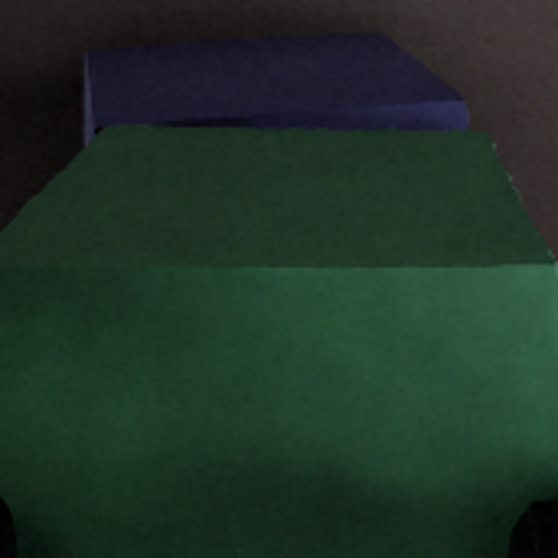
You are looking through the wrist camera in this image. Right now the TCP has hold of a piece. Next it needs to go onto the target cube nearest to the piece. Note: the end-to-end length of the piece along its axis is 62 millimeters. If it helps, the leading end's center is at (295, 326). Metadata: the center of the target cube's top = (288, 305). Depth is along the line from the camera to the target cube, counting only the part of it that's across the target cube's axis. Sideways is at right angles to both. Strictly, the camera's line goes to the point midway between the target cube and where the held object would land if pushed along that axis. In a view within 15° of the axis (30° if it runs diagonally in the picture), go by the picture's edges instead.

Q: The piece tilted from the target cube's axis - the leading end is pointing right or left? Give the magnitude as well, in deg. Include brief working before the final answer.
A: Leading end at (295, 326)
50 mm back along its center line: (270, 509)
If it were straight, that would be at (378, 515)
The difference has a component of 97.3 px left
At about 9.58 px/mm, that's 97.3 / 9.58 = 10.2 mm
Its back end leans asin(10.2 / 50) = 12° that way, so its leading end points right
Answer: 12° right

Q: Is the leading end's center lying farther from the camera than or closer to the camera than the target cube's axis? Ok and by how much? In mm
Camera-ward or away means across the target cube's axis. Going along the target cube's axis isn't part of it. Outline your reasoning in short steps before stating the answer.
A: Leading end at (295, 326), target cube at (288, 305)
Gap along the axis ≈ 9.2 mm
Pushed straight on, it lands at (284, 302)
Its miss has a component of 4.4 px closer to the camera
Scale that way ≈ 6.3 px/mm
Offset = 4.4 / 6.3 = 0.7 mm
Answer: 0.7 mm closer

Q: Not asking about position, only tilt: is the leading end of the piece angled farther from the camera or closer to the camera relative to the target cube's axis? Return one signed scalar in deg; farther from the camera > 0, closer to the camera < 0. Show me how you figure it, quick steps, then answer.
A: Leading end at (295, 326)
50 mm back along its center line: (270, 509)
If it were straight, that would be at (378, 515)
The difference has a component of 52.1 px closer to the camera
At about 8.83 px/mm, that's 52.1 / 8.83 = 5.9 mm
Its back end leans asin(5.9 / 50) = 7° that way, so its leading end points farther from the camera
Answer: 7
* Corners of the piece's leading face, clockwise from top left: (101, 123), (489, 123), (491, 533), (99, 531)
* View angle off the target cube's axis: 24°
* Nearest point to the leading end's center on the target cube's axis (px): (299, 329)
